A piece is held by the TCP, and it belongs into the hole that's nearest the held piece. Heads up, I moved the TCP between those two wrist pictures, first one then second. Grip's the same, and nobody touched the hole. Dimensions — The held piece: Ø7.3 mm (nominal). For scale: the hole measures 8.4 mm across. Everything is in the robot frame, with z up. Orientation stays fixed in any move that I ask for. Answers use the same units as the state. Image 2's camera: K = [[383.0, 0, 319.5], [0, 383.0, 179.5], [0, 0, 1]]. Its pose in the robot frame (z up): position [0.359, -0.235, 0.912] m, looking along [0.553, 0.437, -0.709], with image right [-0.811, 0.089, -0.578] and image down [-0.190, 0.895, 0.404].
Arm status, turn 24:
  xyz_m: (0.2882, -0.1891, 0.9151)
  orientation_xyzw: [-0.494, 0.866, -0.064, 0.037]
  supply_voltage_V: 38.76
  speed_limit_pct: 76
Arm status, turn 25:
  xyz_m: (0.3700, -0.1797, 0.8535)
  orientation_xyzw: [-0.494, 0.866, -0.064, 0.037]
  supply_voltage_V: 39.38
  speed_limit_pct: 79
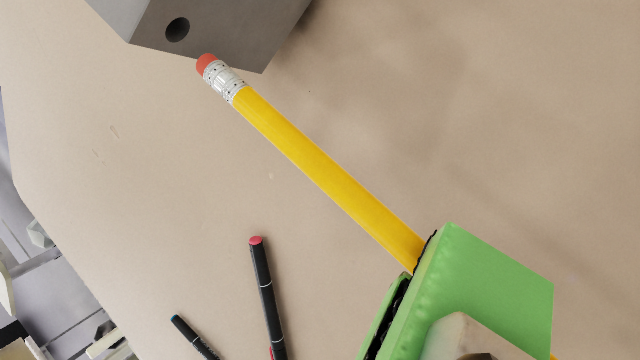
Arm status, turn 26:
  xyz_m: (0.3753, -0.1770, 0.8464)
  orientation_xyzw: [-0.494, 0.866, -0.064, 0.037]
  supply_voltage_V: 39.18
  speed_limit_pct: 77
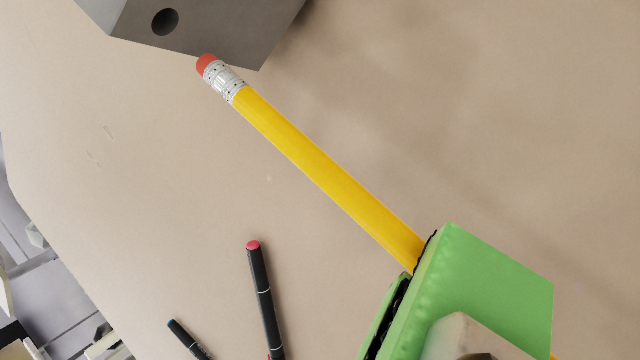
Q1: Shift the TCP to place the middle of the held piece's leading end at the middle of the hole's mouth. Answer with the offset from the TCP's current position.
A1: (0.0083, -0.0111, 0.0034)
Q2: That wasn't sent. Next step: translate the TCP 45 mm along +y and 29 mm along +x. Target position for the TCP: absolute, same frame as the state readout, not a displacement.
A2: (0.4043, -0.1320, 0.8464)
